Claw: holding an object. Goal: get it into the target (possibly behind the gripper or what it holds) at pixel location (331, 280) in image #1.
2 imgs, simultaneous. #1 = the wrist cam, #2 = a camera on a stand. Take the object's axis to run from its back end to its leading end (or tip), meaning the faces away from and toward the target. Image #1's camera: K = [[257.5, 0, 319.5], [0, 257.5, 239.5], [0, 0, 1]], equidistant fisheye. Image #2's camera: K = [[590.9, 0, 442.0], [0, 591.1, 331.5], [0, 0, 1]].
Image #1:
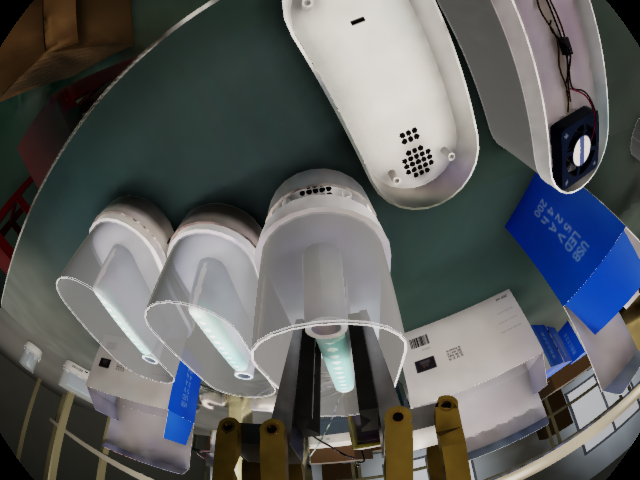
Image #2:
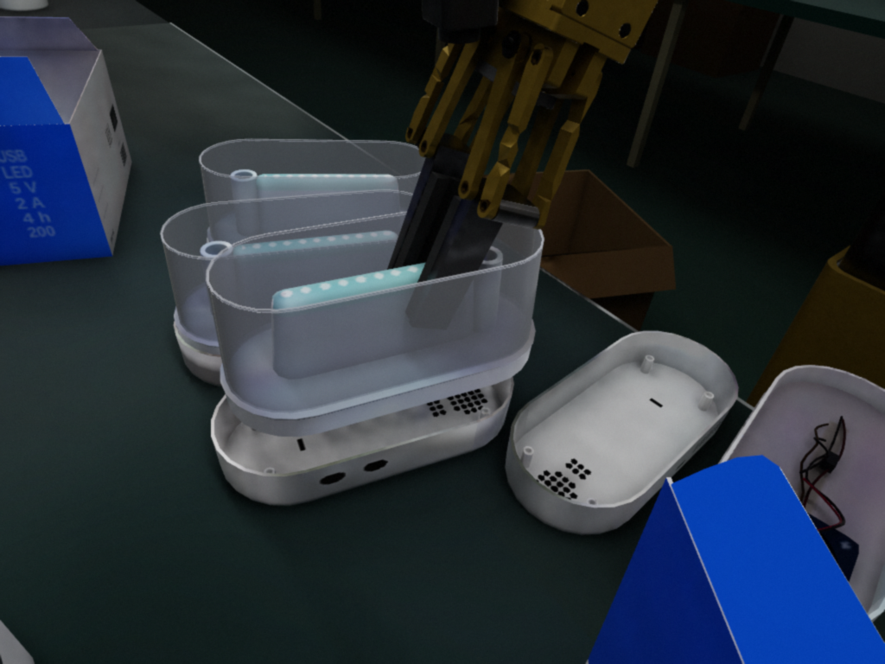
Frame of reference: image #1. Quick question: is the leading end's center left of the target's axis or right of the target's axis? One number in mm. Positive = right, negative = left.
-0.6
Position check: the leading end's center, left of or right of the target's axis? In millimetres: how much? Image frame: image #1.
0.6 mm left
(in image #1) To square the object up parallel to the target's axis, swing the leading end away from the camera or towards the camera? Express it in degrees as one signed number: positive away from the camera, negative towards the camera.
1
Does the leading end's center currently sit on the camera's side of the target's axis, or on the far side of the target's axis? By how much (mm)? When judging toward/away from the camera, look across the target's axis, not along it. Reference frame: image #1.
9.2 mm to the camera's side
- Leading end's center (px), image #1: (332, 295)
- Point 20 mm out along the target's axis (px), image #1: (333, 299)
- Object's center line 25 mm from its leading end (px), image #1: (334, 324)
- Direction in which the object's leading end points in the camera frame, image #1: [-0.04, -0.65, 0.76]
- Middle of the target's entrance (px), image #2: (372, 394)
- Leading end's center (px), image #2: (387, 361)
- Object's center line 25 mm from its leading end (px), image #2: (387, 327)
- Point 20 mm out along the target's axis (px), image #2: (372, 370)
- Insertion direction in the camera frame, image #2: [-0.08, 0.77, 0.63]
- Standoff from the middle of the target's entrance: 23.6 mm
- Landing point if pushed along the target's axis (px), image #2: (386, 391)
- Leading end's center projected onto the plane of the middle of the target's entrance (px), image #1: (329, 273)
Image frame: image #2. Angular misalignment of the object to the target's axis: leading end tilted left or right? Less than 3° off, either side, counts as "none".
none
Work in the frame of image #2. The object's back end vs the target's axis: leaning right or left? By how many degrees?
1° left
